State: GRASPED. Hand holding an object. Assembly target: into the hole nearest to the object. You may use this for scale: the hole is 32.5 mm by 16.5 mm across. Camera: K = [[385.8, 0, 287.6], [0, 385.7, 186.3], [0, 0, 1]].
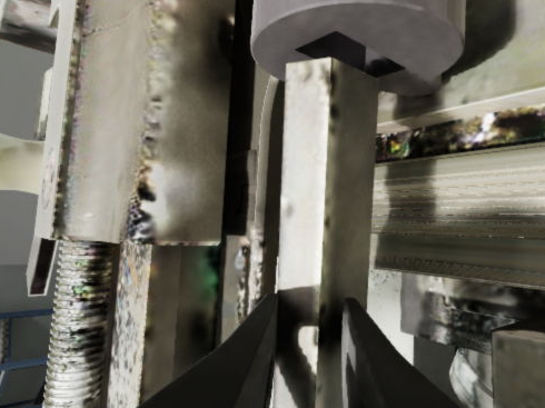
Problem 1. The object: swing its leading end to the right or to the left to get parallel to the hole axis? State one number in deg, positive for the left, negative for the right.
0
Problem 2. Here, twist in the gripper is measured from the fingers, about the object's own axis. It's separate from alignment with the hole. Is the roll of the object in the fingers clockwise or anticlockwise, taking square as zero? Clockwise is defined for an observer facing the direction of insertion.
Anticlockwise
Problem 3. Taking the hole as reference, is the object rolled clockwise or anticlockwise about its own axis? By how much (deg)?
Clockwise, 14°
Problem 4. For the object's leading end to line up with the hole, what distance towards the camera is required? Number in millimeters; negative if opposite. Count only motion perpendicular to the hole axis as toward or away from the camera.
-2.4
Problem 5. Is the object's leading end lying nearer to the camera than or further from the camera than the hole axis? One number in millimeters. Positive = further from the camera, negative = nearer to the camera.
-2.4
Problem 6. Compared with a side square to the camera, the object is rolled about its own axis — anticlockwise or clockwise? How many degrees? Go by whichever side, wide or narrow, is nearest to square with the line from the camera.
Anticlockwise, 30°
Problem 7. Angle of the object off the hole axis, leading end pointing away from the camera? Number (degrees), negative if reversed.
-9
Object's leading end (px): [336, 71]
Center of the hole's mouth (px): [352, 59]
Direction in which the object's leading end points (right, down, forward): [0.04, -1.00, -0.07]
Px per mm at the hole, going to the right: 3.4
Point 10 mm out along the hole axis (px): [351, 91]
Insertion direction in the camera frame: [0.06, -0.99, 0.09]
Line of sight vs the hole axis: 66°
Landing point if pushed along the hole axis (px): [336, 56]
